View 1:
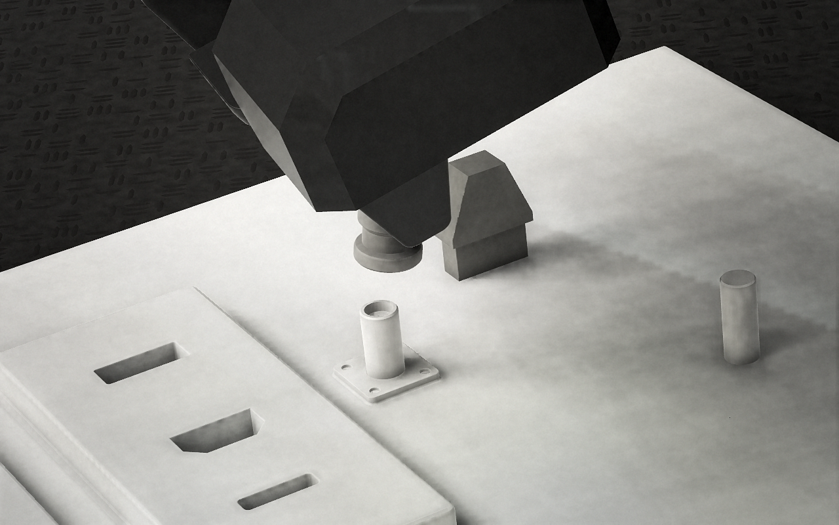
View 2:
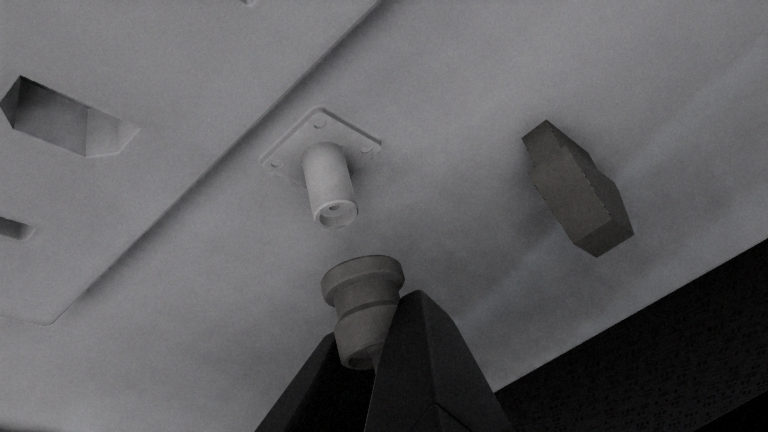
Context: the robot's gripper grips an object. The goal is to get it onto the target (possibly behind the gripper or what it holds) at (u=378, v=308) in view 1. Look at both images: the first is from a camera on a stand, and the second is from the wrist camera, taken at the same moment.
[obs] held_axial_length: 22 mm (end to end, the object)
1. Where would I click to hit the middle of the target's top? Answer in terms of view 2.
(336, 216)
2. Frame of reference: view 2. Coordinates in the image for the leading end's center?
(360, 274)
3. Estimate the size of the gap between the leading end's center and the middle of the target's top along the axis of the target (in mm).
11 mm
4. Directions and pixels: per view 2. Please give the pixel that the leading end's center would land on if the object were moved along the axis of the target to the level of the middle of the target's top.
(348, 223)
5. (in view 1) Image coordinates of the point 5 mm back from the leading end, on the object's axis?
(388, 236)
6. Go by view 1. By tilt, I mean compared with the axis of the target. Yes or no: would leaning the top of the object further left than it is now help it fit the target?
yes
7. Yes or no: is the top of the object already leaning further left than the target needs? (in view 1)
no
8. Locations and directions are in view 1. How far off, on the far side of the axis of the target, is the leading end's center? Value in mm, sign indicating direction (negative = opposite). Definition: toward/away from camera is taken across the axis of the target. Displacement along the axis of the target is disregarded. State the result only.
+1
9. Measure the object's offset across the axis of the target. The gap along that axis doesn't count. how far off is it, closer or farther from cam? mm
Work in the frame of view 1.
farther, 1 mm
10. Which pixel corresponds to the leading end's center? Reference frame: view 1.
(387, 257)
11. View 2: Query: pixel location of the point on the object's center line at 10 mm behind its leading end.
(373, 326)
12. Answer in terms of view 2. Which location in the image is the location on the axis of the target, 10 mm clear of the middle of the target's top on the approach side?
(346, 260)
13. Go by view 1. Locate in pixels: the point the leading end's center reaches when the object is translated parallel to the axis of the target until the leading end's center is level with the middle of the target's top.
(393, 304)
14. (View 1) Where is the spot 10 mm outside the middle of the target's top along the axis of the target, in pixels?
(373, 267)
